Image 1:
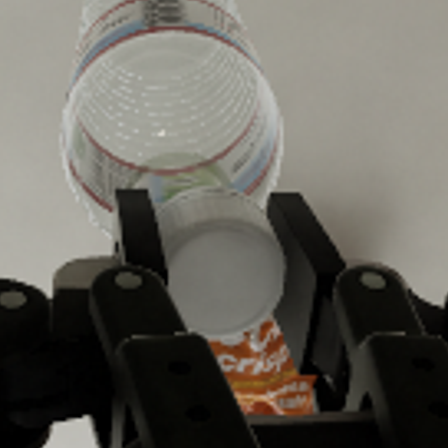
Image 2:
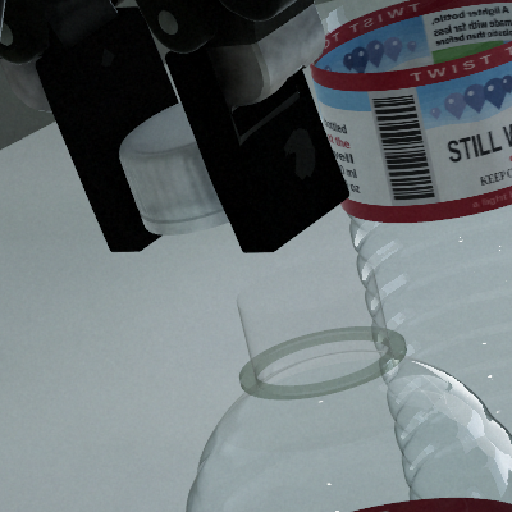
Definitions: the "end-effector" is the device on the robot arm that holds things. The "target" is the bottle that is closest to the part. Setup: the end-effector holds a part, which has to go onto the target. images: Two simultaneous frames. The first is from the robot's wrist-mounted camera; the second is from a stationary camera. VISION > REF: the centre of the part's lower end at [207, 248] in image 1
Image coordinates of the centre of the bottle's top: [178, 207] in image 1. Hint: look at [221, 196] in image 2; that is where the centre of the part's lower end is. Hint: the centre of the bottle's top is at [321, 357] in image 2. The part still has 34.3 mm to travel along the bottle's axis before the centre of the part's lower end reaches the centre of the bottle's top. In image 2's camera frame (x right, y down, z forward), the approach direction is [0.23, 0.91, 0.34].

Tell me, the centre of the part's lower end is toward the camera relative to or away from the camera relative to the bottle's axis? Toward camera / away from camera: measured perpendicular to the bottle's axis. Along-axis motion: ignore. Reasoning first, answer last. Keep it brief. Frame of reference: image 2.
Image 2: leading end at [221, 196], bottle at [321, 357]
Image 1: leading end at [207, 248], bottle at [178, 207]
Let g be the gap along the axis, d the offset away from image 2's camera, and s the offset to the right in image 2
s ≈ -10.5 mm
In image 2 it looks 30.7 mm out along the axis: 0.94 g + 0.33 d = 30.7
In image 1 it looks 5.4 mm across the axis (right is positive): 0.61 d - 0.79 s = 5.4
Solving: g = 34.3 mm, d = -4.7 mm
Answer: Toward
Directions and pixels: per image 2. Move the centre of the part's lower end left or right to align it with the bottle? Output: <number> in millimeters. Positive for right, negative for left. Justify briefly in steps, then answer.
Leading end at [221, 196], bottle at [321, 357]
Gap along the axis ≈ 34.3 mm
Pushed straight on, it lands at [264, 380]
Its miss has a component of 60.5 px left
Scale that way ≈ 5.77 px/mm
Offset = 60.5 / 5.77 = 10.5 mm
Answer: 10.5
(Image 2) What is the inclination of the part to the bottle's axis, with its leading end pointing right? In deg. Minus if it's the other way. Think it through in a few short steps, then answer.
Leading end at [221, 196]
10 mm back along its center line: [201, 143]
If it were straight, that would be at [208, 141]
The difference has a component of 7.4 px left
At about 5.9 px/mm, that's 7.4 / 5.9 = 1.3 mm
Its back end leans asin(1.3 / 10) = 7° that way, so its leading end points right
Answer: 7
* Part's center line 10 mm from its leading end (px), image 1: [215, 271]
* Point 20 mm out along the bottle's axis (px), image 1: [182, 252]
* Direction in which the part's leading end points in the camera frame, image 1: [-0.02, -0.44, 0.90]
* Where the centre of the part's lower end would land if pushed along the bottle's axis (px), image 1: [197, 169]
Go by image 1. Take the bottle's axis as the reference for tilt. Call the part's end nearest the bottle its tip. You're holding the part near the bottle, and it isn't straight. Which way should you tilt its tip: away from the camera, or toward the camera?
toward
